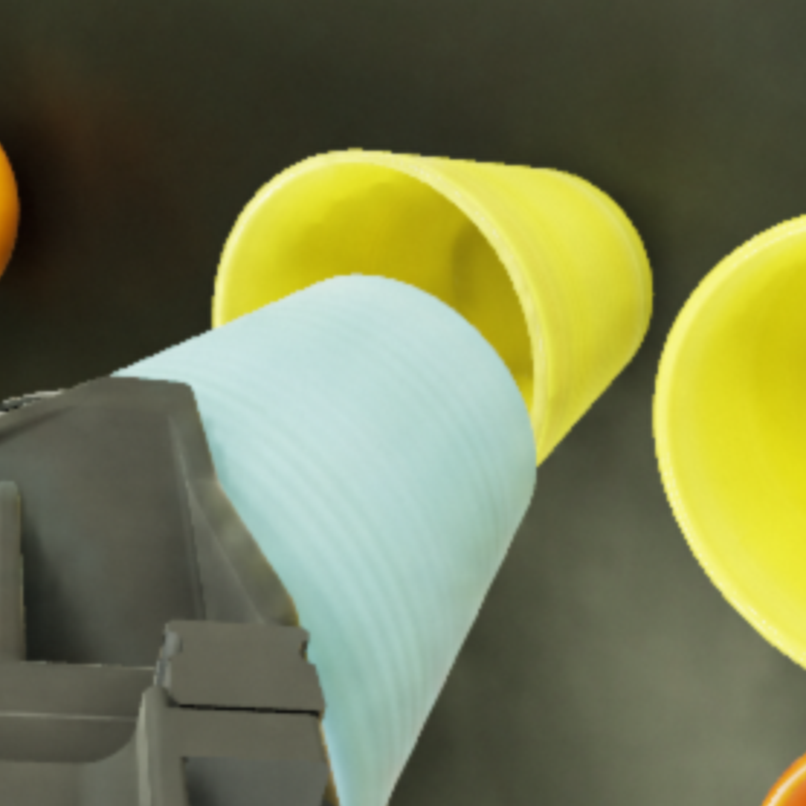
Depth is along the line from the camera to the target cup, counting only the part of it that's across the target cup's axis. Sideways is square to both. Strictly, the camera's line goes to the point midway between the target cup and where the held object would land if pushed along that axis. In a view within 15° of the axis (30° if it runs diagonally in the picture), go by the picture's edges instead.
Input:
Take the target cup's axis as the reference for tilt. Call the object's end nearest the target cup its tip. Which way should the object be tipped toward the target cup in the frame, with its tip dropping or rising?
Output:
dropping
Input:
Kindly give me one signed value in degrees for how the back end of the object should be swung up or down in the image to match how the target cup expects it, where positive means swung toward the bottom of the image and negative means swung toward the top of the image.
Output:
-13.0°
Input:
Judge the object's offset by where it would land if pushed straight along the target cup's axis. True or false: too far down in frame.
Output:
True
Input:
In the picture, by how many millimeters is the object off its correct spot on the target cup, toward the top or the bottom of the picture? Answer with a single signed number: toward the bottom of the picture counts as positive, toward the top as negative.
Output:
+13 mm
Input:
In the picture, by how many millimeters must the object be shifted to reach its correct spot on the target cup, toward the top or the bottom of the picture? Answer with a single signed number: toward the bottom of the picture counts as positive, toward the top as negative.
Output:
-13 mm
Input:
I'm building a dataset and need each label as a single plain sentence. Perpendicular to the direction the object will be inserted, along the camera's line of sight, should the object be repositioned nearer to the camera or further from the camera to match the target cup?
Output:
It should be repositioned further from the camera.
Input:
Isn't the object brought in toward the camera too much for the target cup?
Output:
Yes
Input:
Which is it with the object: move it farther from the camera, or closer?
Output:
Move it farther from the camera, 12 mm.
